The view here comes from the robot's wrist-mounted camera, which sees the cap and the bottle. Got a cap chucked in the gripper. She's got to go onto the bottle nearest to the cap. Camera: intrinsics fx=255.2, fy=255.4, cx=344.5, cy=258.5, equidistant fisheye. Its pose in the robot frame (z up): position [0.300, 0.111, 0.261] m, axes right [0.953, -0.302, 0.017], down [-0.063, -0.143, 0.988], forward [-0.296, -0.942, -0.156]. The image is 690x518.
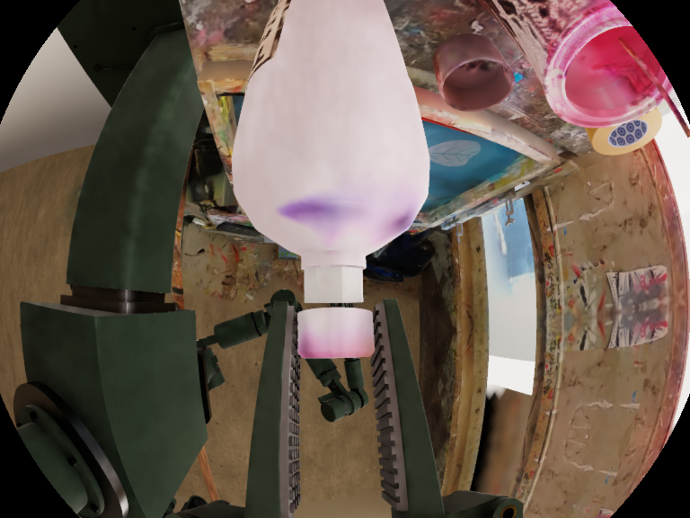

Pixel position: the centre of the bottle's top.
(334, 302)
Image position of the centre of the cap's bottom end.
(335, 314)
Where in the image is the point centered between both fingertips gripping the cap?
(335, 324)
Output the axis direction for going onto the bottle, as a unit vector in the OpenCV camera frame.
[-0.02, -0.99, 0.16]
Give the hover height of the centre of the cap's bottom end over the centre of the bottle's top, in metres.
0.0045
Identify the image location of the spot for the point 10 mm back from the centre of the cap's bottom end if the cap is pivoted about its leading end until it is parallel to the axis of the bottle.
(335, 341)
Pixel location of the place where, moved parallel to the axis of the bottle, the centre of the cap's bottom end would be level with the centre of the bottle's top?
(335, 302)
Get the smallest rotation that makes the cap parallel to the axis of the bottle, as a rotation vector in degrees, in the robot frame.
[13, -5, 0]
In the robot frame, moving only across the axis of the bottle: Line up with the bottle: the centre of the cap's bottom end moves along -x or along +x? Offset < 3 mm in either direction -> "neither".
neither
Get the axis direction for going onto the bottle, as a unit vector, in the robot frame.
[0.00, 0.00, -1.00]
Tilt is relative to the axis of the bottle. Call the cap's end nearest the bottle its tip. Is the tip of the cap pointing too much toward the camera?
No
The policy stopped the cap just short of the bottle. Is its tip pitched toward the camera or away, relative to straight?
Its tip is pitched away from the camera.
